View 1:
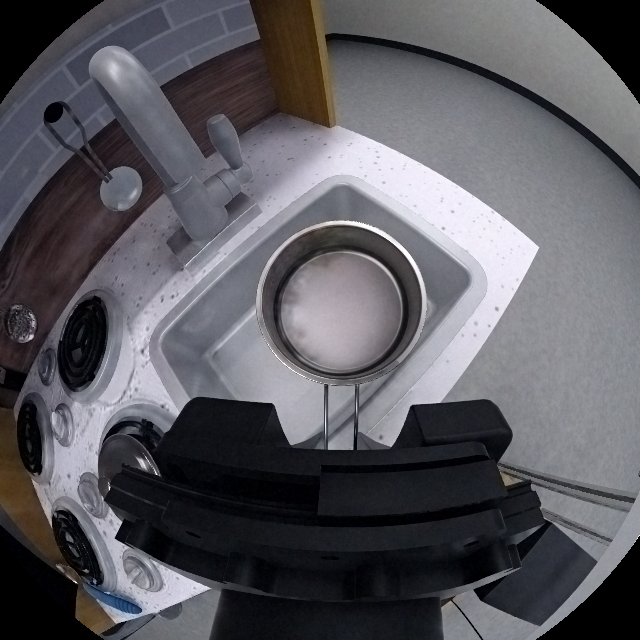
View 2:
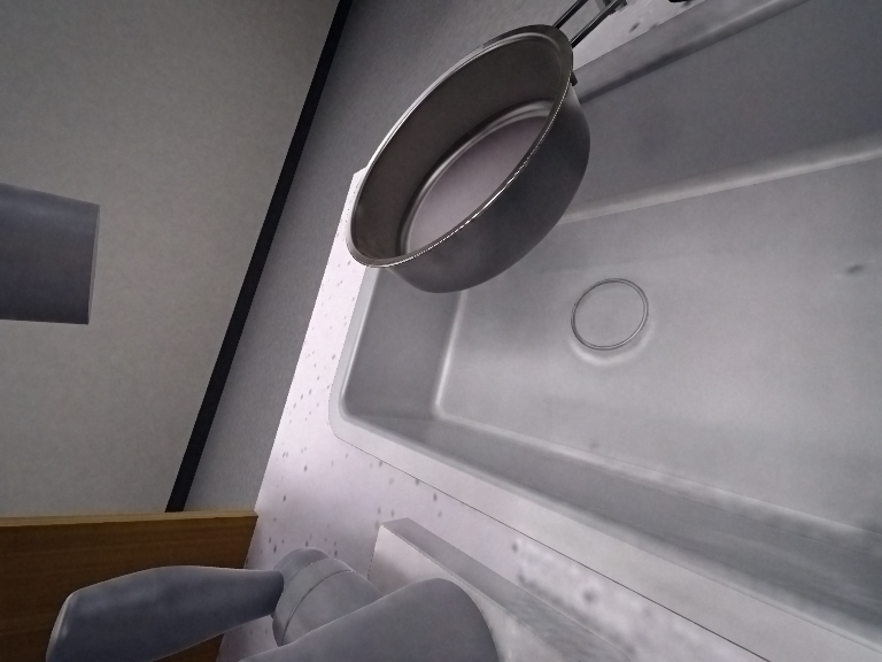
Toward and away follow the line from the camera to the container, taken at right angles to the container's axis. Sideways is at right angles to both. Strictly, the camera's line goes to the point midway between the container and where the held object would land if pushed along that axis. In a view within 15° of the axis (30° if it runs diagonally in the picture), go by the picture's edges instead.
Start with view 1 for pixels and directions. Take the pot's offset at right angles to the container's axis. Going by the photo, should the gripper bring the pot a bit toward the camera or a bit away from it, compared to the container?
A bit away from the camera, 15.1 mm.
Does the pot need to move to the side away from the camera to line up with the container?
Yes
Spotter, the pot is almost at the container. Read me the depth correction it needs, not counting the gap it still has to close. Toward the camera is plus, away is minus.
-15.1 mm
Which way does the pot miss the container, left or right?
right
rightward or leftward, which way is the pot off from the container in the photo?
rightward
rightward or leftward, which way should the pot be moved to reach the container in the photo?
leftward
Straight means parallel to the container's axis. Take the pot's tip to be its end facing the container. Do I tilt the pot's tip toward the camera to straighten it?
Yes.
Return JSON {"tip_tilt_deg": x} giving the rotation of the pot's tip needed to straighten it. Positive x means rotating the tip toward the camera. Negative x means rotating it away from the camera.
{"tip_tilt_deg": 8.2}
